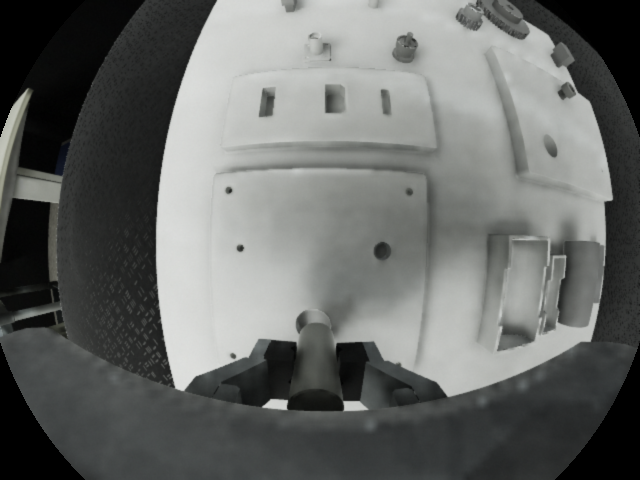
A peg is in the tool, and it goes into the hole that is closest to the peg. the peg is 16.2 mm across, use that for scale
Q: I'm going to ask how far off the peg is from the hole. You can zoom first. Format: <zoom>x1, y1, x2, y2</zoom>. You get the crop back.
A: <zoom>230, 270, 380, 420</zoom>
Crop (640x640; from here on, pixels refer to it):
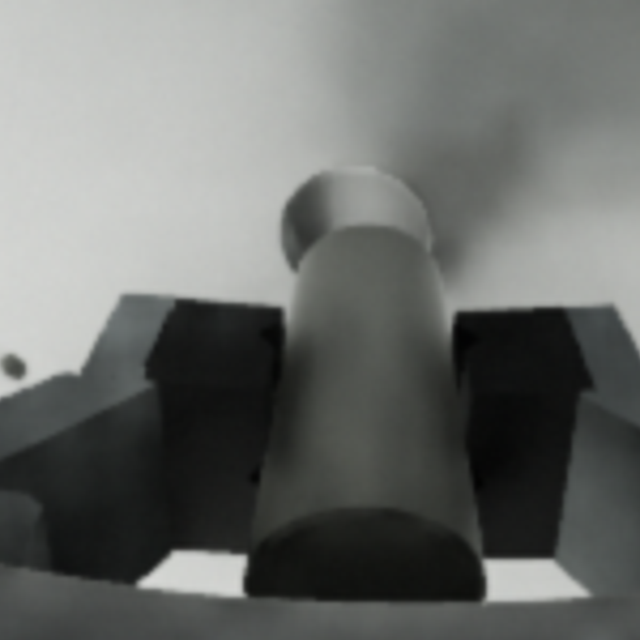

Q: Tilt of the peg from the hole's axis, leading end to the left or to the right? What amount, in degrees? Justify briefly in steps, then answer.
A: Leading end at [368, 288]
30 mm back along its center line: [366, 444]
If it were straight, that would be at [339, 432]
The difference has a component of 29.5 px to the right
At about 12.2 px/mm, that's 29.5 / 12.2 = 2.4 mm
Its back end leans asin(2.4 / 30) = 5° that way, so its leading end points to the left
=> Left, 5°

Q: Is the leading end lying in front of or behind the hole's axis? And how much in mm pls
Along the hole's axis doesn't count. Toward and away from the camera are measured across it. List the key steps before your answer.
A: Leading end at [368, 288], hole at [355, 237]
Gap along the axis ≈ 6.6 mm
Pushed straight in, it lands at [373, 265]
Its miss has a component of 23.5 px away from the viewer
Scale that way ≈ 7.79 px/mm
Offset = 23.5 / 7.79 = 3.0 mm
=> Behind, 3.0 mm

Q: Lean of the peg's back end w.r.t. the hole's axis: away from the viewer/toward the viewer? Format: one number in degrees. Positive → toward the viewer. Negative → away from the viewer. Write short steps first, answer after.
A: If it were straight, the peg would be seen about 25° from end-on
It's seen about 27° from end-on
Its back end leans 27 - 25 = 2° away from the viewer, so its leading end points toward the viewer
=> -2

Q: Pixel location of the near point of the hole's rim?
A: [370, 168]

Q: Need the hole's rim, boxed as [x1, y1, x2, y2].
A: [280, 166, 431, 303]

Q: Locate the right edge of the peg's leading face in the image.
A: [440, 300]

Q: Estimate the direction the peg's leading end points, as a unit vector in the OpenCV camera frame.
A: [-0.01, -0.04, 1.00]

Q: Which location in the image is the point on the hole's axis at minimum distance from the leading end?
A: [349, 258]
